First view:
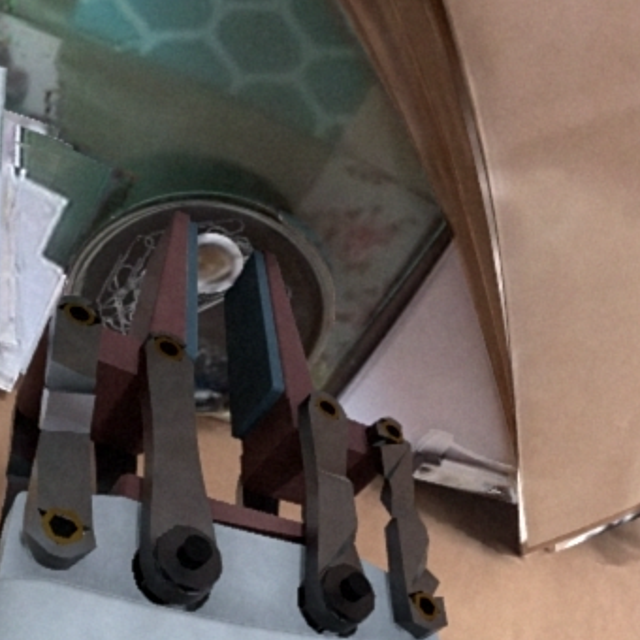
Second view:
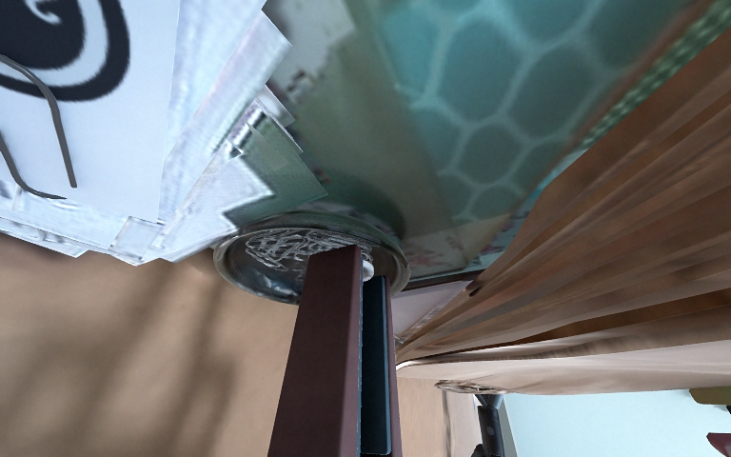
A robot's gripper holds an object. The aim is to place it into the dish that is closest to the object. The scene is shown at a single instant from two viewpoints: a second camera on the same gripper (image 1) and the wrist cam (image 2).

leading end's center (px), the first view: (209, 262)
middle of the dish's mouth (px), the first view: (199, 321)
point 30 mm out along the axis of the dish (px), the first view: (200, 384)
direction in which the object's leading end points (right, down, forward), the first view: [-0.02, -0.56, 0.83]
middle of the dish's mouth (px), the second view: (316, 279)
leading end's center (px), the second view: (350, 269)
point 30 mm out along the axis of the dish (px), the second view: (307, 345)
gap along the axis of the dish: 0.32 cm
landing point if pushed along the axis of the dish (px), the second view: (350, 262)
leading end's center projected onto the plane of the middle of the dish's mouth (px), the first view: (209, 256)

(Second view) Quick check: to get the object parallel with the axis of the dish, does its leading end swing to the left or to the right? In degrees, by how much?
0.1° right

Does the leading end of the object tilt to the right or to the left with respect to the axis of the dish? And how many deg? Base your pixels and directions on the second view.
0.1° left

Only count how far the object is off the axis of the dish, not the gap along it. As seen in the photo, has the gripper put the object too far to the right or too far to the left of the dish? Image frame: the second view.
It has put it too far to the right.

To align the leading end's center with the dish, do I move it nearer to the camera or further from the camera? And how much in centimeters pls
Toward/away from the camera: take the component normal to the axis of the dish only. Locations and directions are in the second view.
2.04 cm further

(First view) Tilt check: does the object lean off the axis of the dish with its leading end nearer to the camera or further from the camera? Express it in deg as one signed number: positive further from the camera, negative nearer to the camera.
0.9

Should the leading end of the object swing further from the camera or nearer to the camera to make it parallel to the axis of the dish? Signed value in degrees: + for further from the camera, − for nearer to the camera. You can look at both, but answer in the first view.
-0.9
